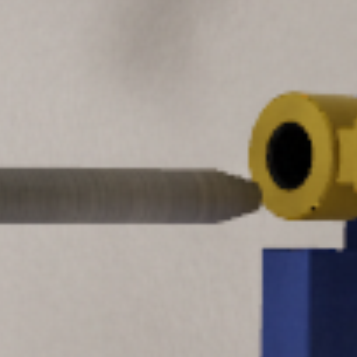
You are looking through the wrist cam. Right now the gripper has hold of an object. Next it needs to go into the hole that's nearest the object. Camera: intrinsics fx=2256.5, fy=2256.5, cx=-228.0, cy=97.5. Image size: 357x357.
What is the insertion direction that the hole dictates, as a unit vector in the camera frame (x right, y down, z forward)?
[0.88, 0.04, 0.47]
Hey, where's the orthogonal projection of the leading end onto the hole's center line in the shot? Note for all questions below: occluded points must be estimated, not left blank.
(269,155)
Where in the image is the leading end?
(253,196)
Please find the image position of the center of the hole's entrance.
(289,156)
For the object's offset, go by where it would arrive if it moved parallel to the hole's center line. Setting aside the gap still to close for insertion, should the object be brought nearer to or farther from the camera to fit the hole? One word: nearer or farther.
nearer
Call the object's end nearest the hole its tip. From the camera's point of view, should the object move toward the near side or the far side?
Toward the near side.
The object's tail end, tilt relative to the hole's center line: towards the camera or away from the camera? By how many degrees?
away, 7°
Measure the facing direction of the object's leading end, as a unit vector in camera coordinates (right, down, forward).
[0.93, 0.02, 0.37]
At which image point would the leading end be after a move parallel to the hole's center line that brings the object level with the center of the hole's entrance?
(272,197)
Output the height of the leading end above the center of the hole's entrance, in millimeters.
3 mm
